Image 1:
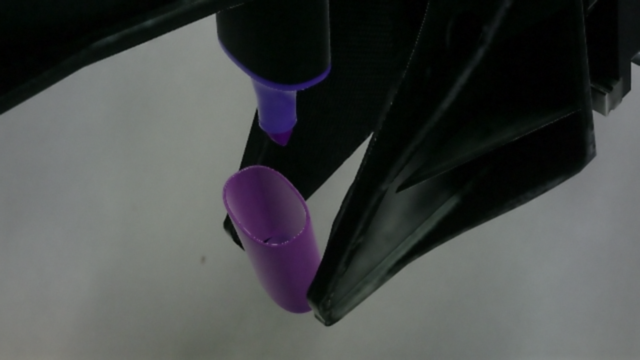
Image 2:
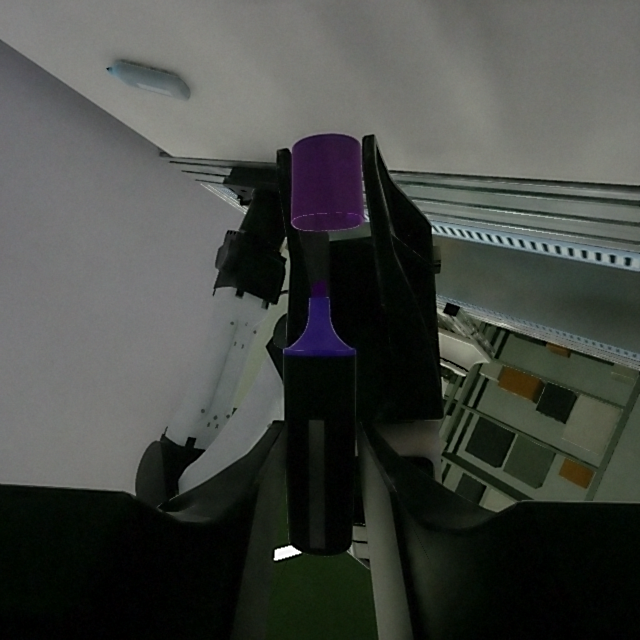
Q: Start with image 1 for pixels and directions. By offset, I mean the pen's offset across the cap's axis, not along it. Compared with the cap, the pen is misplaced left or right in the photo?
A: Right
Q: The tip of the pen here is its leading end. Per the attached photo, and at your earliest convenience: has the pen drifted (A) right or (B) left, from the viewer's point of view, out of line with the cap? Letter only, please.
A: A
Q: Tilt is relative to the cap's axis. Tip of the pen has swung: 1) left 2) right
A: 1
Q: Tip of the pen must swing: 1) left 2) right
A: 2
